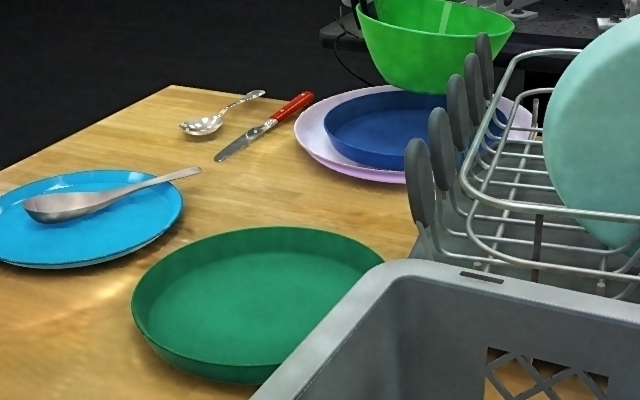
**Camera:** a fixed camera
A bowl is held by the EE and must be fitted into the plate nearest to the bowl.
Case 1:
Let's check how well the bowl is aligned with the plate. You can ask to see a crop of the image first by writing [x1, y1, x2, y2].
[270, 0, 640, 370]
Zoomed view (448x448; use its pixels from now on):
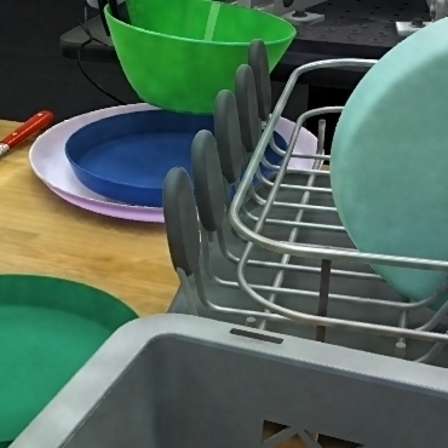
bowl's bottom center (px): (187, 99)
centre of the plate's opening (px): (175, 145)
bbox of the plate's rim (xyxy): [68, 110, 286, 187]
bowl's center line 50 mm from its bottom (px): (196, 41)
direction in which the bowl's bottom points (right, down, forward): [-0.09, 0.91, 0.41]
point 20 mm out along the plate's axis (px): (175, 122)
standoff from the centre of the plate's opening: 29.7 mm
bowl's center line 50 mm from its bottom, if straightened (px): (188, 41)
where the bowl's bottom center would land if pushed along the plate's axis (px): (187, 131)
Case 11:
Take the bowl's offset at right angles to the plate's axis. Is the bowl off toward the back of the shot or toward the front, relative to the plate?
Toward the back
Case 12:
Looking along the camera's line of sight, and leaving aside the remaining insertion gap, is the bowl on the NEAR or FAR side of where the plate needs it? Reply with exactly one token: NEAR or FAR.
FAR
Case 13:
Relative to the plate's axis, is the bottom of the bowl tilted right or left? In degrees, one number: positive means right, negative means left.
-7
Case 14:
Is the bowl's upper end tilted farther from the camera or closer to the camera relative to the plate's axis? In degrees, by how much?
farther, 2°
